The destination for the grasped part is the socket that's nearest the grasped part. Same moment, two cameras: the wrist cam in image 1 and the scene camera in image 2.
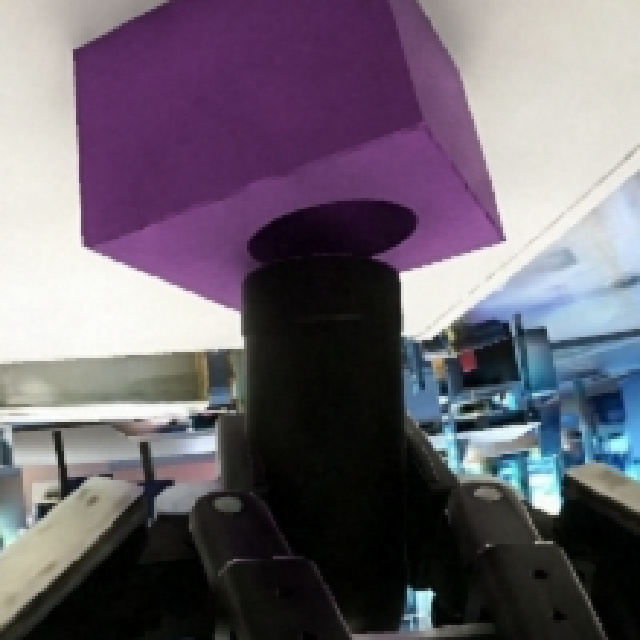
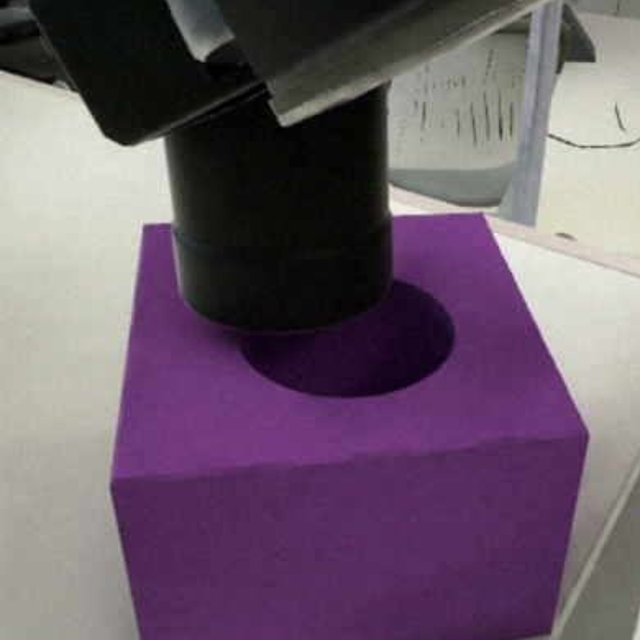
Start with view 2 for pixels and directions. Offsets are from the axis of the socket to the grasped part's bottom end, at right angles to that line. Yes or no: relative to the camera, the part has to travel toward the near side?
Yes
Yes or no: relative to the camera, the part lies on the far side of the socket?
Yes
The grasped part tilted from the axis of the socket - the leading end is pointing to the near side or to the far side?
Near side
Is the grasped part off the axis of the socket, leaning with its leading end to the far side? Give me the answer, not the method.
No
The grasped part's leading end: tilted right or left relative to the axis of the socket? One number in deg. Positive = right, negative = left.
2
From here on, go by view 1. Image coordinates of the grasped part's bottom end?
x=320, y=273
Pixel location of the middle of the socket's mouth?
x=333, y=237
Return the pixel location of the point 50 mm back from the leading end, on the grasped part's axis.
x=326, y=528
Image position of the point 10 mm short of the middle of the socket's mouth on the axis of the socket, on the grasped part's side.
x=341, y=287
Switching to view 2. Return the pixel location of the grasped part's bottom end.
x=289, y=290
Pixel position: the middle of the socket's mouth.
x=349, y=329
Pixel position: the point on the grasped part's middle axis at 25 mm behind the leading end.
x=278, y=132
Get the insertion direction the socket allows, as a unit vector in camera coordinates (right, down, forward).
[-0.11, 0.83, 0.55]
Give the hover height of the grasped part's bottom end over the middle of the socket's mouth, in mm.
3.2 mm
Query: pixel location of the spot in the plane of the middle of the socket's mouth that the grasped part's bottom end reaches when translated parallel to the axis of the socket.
x=290, y=307
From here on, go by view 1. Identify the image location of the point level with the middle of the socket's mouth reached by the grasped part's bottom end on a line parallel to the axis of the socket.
x=318, y=258
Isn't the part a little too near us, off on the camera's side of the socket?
No
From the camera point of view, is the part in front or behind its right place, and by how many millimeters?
Behind, 10.2 mm
